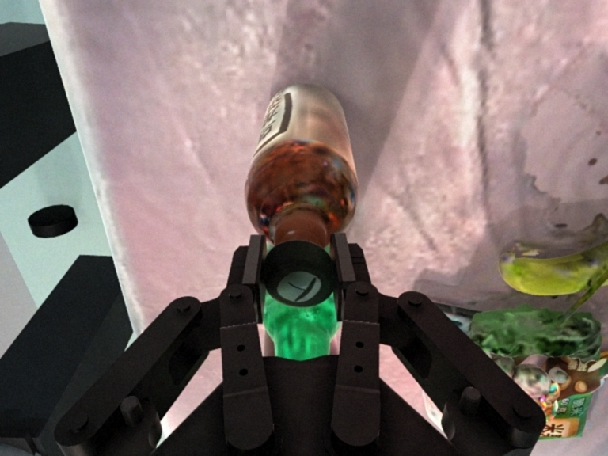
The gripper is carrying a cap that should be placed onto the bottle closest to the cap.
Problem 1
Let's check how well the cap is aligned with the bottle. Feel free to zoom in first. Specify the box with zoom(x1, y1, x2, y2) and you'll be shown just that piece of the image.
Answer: zoom(240, 190, 360, 310)
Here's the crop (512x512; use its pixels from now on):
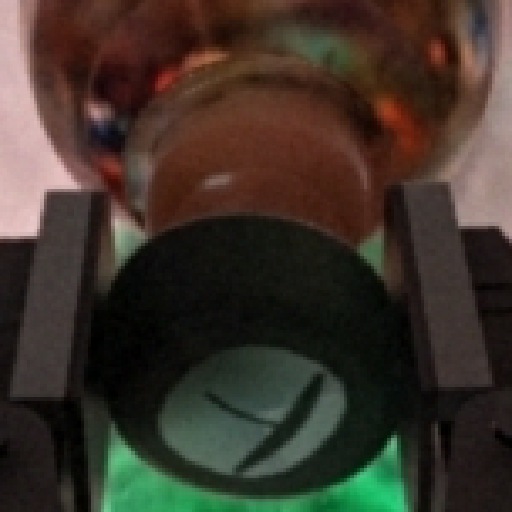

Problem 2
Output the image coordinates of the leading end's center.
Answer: (249, 305)

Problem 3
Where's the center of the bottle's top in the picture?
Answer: (255, 245)

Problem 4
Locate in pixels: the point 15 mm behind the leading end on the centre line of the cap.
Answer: (250, 409)

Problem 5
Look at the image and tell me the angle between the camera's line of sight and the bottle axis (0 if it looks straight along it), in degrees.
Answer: 35.7°

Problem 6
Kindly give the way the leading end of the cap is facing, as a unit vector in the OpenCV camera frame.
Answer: [-0.02, -0.64, 0.77]

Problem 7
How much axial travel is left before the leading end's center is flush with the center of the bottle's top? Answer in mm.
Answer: 11 mm

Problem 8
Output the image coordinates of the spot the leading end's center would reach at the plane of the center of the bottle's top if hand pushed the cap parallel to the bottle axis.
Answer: (251, 244)

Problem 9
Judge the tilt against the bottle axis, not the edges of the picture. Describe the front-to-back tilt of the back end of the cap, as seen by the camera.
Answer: Leaning away from the camera

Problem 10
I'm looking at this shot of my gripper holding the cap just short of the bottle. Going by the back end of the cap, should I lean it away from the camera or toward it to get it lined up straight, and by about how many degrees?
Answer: Toward the camera, 6.7°
